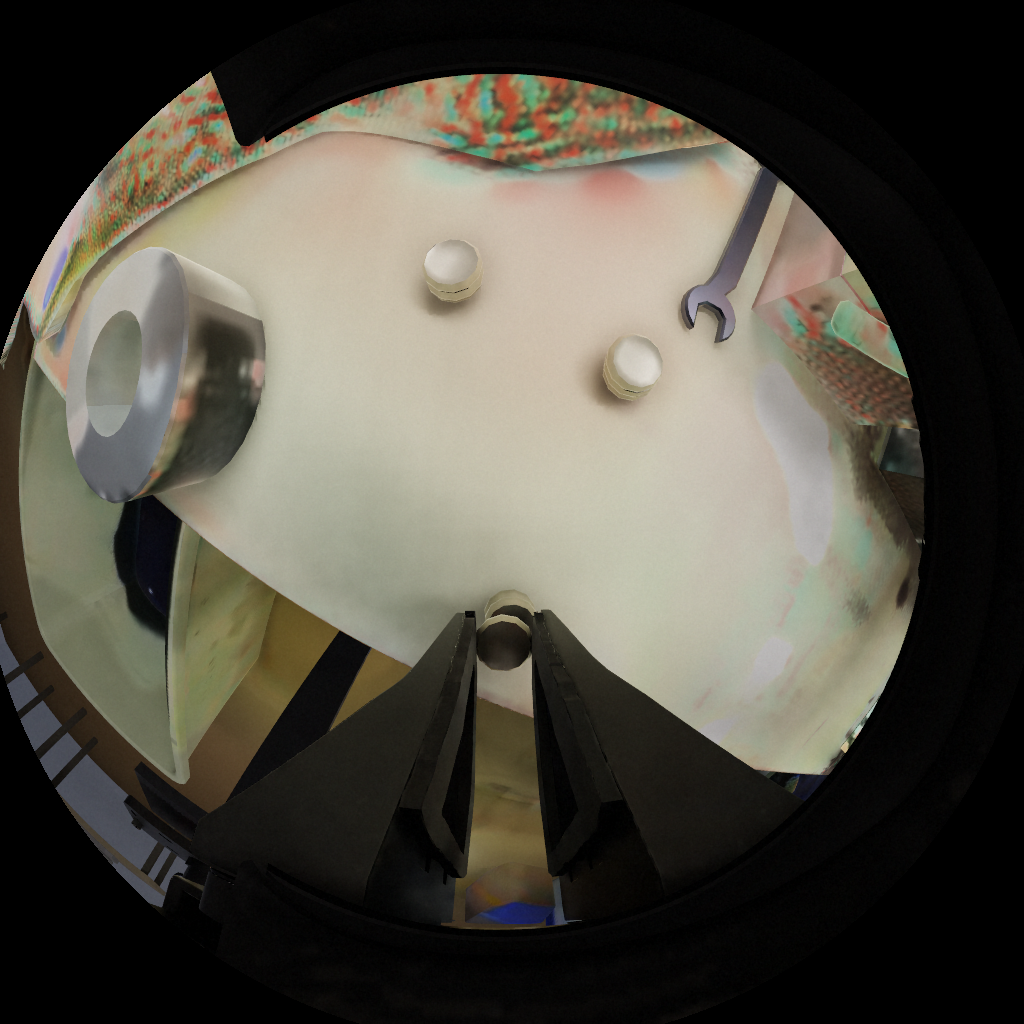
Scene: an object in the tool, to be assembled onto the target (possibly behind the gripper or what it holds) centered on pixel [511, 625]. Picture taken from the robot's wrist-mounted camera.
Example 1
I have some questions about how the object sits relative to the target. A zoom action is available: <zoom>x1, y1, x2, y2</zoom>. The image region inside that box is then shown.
<zoom>440, 550, 560, 670</zoom>
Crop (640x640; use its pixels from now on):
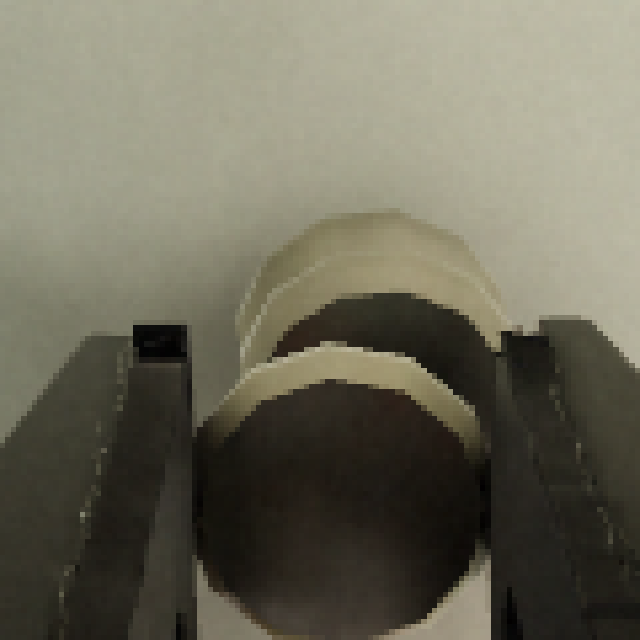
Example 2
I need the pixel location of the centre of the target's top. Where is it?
(383, 401)
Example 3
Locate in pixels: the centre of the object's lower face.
(340, 488)
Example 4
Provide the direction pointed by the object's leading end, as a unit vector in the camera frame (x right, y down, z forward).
[-0.04, 0.05, 1.00]
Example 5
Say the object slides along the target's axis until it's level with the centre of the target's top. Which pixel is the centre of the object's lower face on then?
(336, 401)
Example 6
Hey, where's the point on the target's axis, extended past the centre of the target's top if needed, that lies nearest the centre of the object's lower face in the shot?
(390, 488)
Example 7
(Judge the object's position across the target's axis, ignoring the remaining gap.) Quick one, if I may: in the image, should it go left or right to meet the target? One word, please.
right
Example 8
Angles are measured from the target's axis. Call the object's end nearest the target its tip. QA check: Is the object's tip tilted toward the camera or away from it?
The tip is tilted 15.3° away from the camera.
